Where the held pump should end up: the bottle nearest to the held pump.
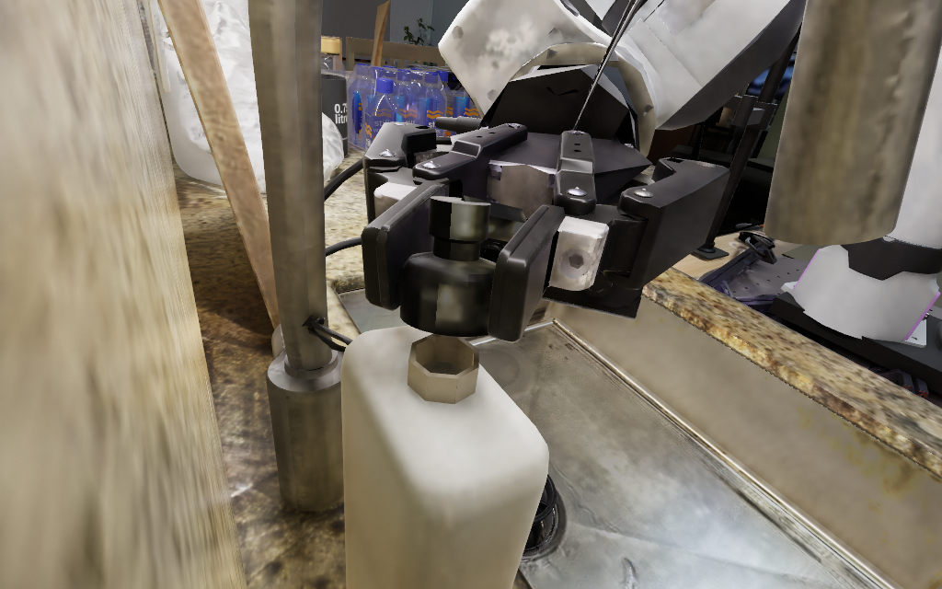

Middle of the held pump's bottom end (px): (450, 320)
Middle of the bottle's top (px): (444, 354)
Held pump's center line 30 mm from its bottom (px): (460, 201)
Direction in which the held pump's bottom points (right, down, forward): [-0.10, 0.95, 0.31]
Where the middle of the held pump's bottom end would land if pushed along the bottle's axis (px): (446, 355)

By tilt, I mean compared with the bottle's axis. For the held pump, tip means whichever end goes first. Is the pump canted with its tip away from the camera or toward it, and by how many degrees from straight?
Tip toward the camera, 12°

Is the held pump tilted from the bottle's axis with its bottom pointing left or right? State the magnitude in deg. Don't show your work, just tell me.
Right, 1°

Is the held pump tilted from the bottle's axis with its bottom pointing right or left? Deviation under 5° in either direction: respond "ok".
ok
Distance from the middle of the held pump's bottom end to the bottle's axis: 0.0004 m
